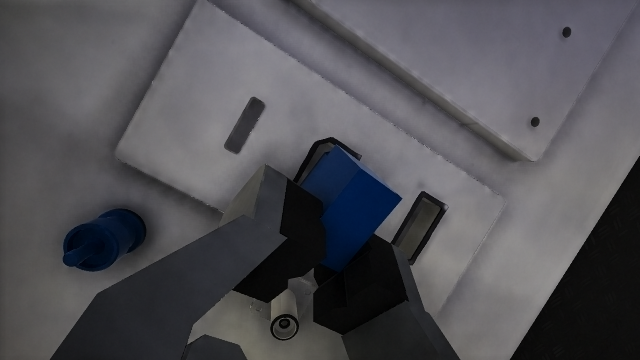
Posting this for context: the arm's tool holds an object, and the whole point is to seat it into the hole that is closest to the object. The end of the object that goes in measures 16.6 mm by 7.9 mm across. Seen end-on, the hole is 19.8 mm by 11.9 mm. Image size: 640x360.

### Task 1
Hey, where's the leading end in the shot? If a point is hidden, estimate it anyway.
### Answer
(321, 176)

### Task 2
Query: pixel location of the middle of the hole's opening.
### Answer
(323, 175)

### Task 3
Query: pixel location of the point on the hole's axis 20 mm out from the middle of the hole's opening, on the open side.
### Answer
(337, 185)

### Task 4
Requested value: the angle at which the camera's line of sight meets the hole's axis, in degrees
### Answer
12 degrees

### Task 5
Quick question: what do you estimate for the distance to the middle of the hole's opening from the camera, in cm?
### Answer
8.4 cm

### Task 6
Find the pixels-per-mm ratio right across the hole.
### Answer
3.2

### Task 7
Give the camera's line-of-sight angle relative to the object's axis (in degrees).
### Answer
24 degrees

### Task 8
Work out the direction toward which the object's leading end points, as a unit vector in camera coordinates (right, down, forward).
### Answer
[-0.20, -0.37, 0.91]

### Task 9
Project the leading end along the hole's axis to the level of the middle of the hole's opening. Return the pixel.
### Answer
(319, 175)

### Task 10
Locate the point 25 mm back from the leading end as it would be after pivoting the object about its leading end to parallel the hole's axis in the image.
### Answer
(342, 192)

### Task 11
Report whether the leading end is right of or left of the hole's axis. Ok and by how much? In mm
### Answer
Left, 1 mm

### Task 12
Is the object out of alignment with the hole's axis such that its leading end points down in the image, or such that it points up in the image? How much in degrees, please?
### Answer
Up, 14 degrees

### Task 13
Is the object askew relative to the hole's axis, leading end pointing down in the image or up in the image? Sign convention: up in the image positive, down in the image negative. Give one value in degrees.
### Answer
14

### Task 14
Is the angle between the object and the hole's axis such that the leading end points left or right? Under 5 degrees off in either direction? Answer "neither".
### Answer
neither

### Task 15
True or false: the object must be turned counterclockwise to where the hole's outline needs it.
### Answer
True

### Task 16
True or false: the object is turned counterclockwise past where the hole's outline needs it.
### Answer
False
